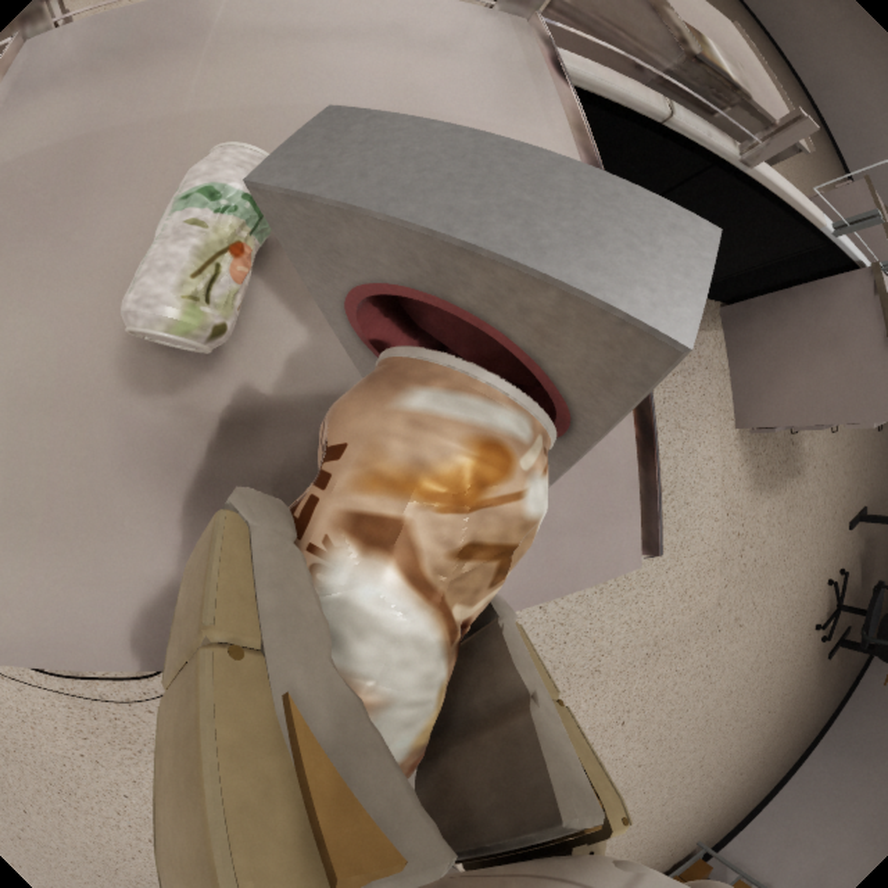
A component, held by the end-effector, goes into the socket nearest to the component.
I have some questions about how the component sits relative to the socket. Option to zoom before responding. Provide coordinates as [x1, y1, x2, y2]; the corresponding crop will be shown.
[150, 130, 690, 670]
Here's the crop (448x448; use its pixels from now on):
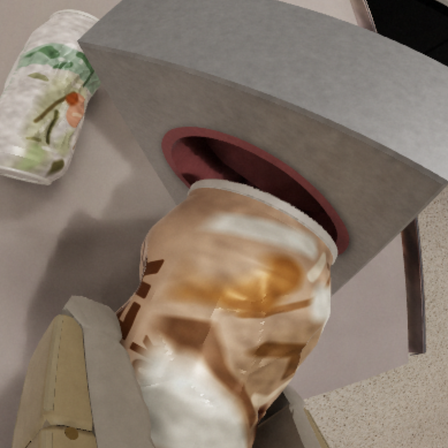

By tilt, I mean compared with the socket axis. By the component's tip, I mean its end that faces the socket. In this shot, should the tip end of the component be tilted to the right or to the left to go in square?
It should be tilted to the right.

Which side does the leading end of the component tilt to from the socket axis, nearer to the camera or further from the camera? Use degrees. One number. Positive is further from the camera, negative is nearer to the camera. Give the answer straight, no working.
+0.8

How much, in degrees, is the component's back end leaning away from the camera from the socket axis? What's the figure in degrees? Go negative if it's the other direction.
-0.8

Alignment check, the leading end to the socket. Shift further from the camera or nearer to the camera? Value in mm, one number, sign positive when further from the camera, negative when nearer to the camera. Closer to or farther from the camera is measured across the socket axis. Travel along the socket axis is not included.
-0.6

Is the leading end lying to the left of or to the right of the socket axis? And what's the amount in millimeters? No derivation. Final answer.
Right, 7.9 mm

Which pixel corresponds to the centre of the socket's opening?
(250, 200)

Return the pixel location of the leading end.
(262, 224)

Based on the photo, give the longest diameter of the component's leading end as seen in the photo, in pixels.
161 px

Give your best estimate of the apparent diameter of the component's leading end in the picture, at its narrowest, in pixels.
51 px

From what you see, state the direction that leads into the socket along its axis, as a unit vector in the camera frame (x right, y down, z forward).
[0.50, -0.85, 0.19]

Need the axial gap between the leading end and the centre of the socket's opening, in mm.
5.0 mm

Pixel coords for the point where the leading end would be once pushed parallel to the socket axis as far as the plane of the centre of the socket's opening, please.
(269, 212)
